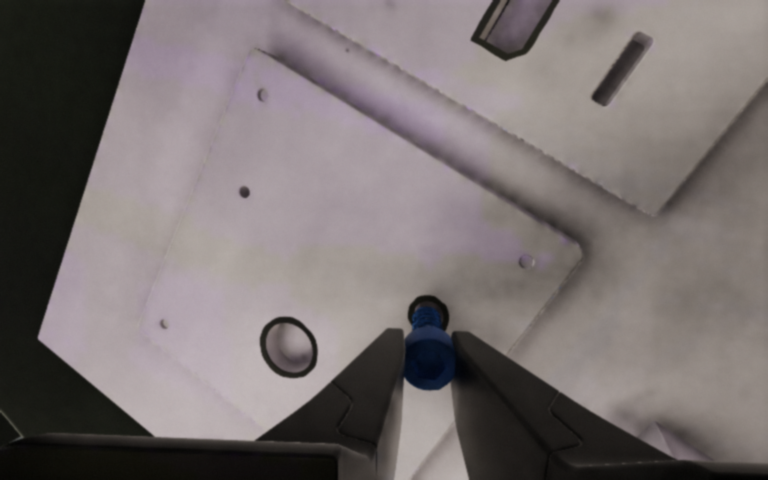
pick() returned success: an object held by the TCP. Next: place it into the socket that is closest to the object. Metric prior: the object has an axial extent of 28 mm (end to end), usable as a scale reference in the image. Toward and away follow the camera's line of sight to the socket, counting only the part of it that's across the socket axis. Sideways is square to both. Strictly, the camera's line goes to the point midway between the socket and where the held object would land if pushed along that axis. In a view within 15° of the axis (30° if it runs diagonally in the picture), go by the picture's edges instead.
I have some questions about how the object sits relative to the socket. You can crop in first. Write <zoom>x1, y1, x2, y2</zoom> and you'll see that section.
<zoom>360, 290, 460, 390</zoom>
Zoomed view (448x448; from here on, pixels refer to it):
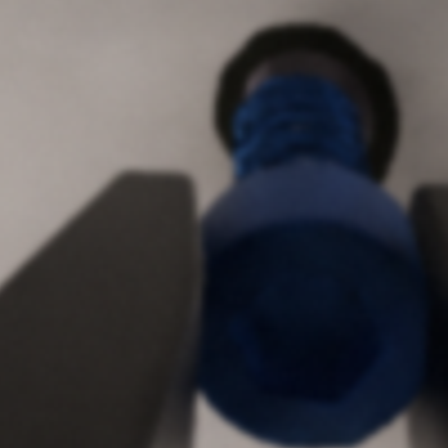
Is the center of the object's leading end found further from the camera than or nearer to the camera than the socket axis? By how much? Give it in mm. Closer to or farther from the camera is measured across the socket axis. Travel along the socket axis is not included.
Further, 0.2 mm
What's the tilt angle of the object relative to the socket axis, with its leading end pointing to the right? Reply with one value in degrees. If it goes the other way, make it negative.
-12
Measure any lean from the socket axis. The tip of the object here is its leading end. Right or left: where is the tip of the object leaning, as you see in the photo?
left
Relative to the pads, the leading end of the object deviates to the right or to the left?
Right
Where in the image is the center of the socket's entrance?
[305, 117]
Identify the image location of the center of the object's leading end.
[297, 131]
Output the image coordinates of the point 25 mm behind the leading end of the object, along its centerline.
[308, 313]
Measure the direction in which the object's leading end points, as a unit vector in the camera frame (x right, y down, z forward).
[0.07, -0.20, 0.98]
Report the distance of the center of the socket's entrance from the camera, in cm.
12.9 cm
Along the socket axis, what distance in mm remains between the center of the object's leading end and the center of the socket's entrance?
2.0 mm
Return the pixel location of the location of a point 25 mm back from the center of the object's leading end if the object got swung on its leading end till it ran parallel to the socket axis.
[200, 299]
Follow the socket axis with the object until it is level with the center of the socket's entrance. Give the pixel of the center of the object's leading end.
[304, 120]
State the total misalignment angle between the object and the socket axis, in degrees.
13°
